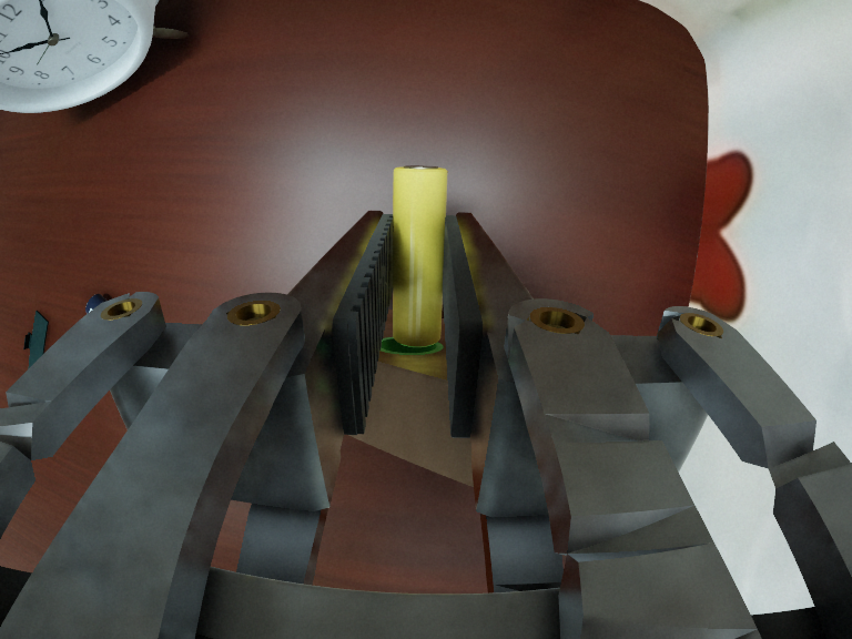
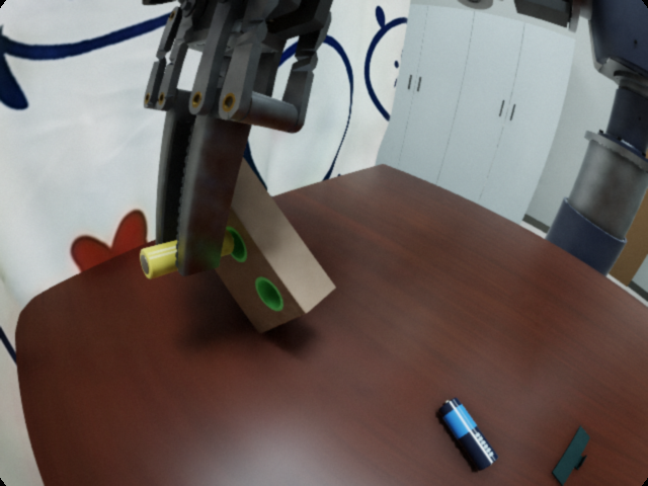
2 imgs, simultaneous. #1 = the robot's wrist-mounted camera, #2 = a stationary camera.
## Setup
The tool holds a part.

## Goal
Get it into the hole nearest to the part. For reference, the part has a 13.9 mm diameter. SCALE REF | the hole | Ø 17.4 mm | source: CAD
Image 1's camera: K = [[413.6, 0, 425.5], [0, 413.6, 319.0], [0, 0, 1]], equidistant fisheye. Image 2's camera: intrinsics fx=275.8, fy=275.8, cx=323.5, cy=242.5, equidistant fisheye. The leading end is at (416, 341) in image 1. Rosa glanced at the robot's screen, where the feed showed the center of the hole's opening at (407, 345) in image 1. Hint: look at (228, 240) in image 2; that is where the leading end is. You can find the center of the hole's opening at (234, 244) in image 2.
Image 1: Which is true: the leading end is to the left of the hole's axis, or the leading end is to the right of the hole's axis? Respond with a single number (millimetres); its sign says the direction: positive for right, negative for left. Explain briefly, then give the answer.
Leading end at (416, 341), hole at (407, 345)
Gap along the axis ≈ 1.7 mm
Pushed straight in, it lands at (416, 347)
Its miss has a component of 9.1 px right
Scale that way ≈ 3.35 px/mm
Offset = 9.1 / 3.35 = 2.7 mm
=> +2.7

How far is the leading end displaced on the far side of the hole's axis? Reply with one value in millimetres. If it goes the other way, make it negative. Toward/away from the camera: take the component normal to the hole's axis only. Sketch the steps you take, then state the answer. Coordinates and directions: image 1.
Image 1: leading end at (416, 341), hole at (407, 345)
Image 2: leading end at (228, 240), hole at (234, 244)
Let g be the gap along the axis, d the offset away from image 1's camera, and s the offset to the right in image 1
s ≈ 2.7 mm
In image 1 it looks 1.1 mm out along the axis: 0.97 g + 0.26 d = 1.1
In image 2 it looks -3.3 mm across the axis (down is positive): 0.78 d - 0.63 s = -3.3
Solving: g = 1.7 mm, d = -2.0 mm
=> -2.0

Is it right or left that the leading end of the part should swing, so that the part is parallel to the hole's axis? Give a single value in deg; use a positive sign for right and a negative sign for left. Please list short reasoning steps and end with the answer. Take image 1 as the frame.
Leading end at (416, 341)
50 mm back along its center line: (420, 167)
If it were straight, that would be at (424, 169)
The difference has a component of 3.9 px left
At about 3.7 px/mm, that's 3.9 / 3.7 = 1.1 mm
Its back end leans asin(1.1 / 50) = 1° that way, so its leading end points right
=> -1

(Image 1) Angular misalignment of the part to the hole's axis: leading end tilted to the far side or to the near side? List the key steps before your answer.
If it were straight, the part would be seen about 76° from end-on
It's seen about 63° from end-on
Its back end leans 76 - 63 = 13° to the near side, so its leading end points to the far side
=> Far side
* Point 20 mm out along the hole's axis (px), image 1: (410, 278)
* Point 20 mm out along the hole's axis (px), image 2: (204, 260)
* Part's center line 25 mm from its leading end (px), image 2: (190, 251)
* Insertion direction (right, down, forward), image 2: [0.60, -0.40, 0.70]
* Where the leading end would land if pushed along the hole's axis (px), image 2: (231, 239)
